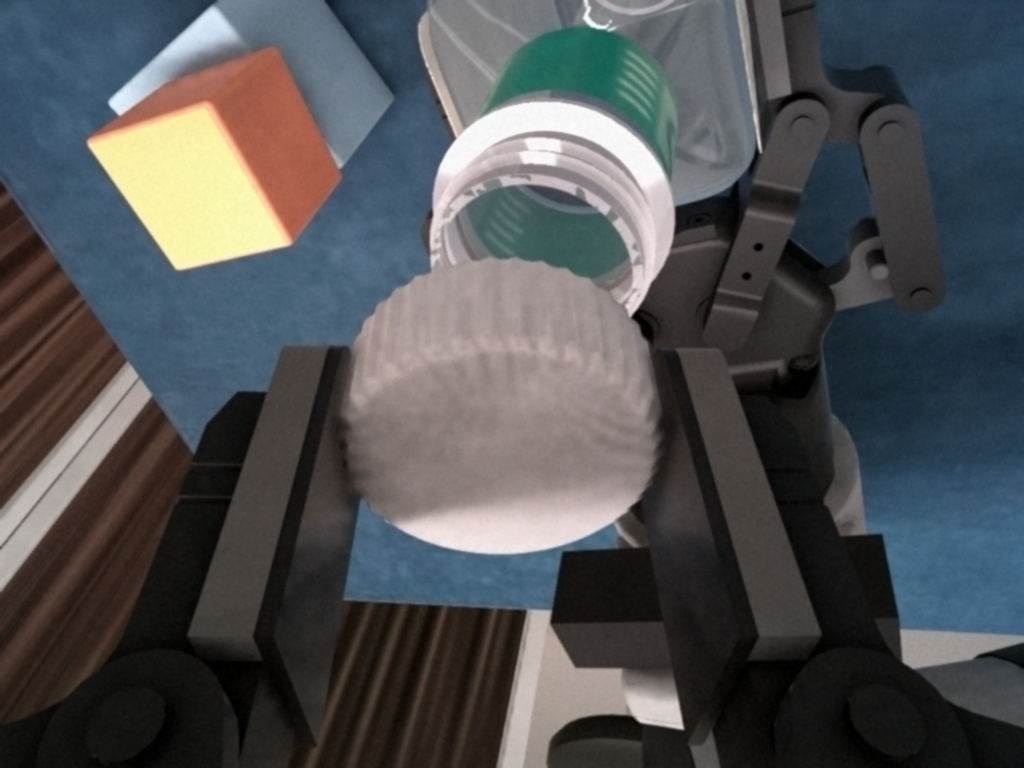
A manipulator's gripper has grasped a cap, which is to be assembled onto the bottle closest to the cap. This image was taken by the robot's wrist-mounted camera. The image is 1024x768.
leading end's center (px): [500, 380]
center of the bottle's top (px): [534, 274]
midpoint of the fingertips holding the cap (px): [502, 436]
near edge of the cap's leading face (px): [536, 256]
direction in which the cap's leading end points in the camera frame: [-0.01, -0.68, 0.73]
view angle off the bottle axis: 35.5°
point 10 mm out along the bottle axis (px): [521, 317]
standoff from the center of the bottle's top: 19.8 mm
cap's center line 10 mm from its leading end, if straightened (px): [483, 438]
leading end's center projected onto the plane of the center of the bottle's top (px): [528, 288]

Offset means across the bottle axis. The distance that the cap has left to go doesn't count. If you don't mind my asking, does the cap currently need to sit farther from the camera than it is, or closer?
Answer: closer

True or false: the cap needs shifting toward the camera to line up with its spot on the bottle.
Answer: True
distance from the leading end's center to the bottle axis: 2.6 mm
